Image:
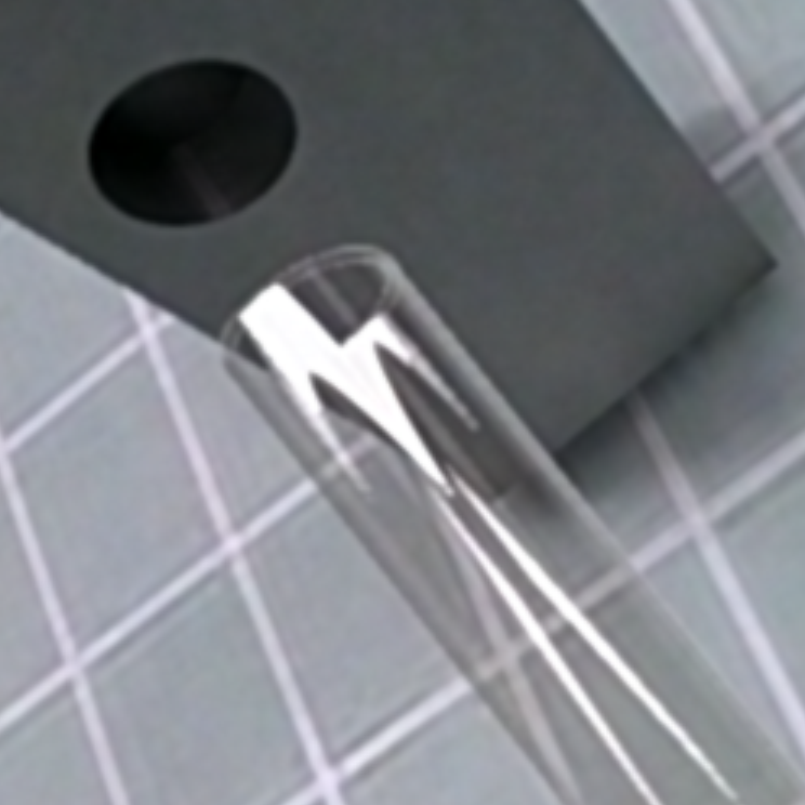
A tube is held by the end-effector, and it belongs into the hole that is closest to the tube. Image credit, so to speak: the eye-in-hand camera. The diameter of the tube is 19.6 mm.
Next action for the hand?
Swing the tube's tail end 4° left and 14° towards the camera, pivoting on its leading end. Shift the tube 0.0035 m towards the camera. Then push it straight in.

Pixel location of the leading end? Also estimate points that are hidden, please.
[308, 312]

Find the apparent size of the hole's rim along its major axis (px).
214 px

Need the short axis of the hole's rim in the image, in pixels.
163 px

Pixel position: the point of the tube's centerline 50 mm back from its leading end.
[617, 705]

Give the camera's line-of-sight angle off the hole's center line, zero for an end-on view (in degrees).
43°

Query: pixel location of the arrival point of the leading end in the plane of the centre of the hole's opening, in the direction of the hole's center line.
[211, 169]

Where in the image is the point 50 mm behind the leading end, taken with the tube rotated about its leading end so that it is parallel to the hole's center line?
[565, 691]
